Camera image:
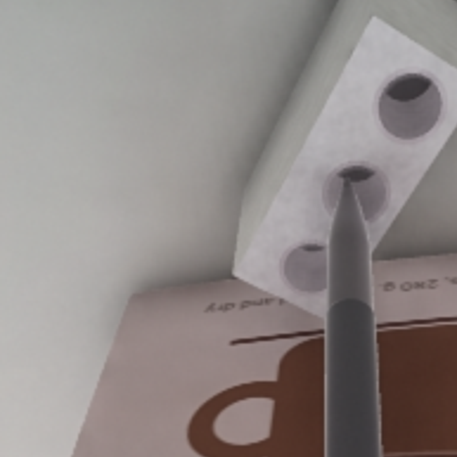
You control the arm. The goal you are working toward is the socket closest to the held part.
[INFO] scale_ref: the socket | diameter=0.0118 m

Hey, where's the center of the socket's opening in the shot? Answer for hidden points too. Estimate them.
[356, 194]
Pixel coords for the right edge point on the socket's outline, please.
[385, 193]
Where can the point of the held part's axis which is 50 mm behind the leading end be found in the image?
[349, 352]
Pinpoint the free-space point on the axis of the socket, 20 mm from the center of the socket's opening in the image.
[357, 249]
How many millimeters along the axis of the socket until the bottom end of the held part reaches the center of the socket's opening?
0.0 mm
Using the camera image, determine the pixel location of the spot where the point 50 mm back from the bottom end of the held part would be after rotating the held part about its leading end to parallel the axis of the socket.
[348, 332]
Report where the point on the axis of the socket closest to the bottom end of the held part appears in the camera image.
[356, 194]
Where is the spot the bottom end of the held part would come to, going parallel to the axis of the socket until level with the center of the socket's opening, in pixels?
[347, 178]
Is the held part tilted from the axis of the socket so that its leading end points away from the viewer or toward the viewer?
toward
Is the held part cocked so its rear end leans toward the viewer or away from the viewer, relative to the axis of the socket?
away
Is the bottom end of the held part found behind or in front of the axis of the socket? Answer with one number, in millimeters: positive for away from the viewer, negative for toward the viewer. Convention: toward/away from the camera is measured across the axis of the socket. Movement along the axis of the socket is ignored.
-3.4
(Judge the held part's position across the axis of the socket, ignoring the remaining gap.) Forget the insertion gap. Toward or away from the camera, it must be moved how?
Away from the camera
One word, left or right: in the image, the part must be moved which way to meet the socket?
right
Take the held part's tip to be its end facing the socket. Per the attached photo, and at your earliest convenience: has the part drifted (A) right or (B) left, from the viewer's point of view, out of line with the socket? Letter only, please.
B
